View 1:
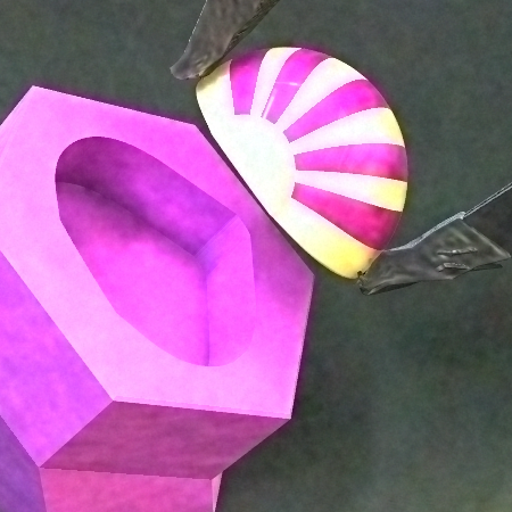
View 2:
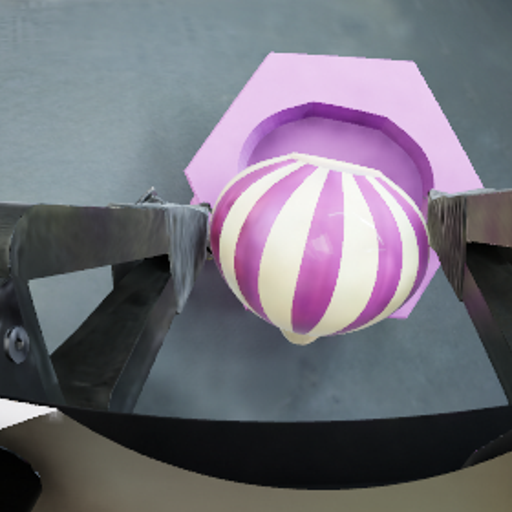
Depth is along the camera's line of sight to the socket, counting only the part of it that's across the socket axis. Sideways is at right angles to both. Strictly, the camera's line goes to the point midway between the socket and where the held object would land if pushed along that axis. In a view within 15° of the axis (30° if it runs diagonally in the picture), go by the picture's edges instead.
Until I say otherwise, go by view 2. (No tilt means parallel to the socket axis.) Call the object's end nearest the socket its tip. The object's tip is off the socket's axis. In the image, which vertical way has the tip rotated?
Up

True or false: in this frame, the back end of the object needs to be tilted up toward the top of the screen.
True

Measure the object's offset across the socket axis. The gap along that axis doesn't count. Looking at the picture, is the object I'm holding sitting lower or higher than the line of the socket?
lower

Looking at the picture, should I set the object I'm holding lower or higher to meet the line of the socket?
higher

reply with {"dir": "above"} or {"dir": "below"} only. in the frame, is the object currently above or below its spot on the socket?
{"dir": "below"}

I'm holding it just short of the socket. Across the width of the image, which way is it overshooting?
To the left.

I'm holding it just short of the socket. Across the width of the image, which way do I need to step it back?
To the right.

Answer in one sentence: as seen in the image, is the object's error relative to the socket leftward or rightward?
Its error is leftward.
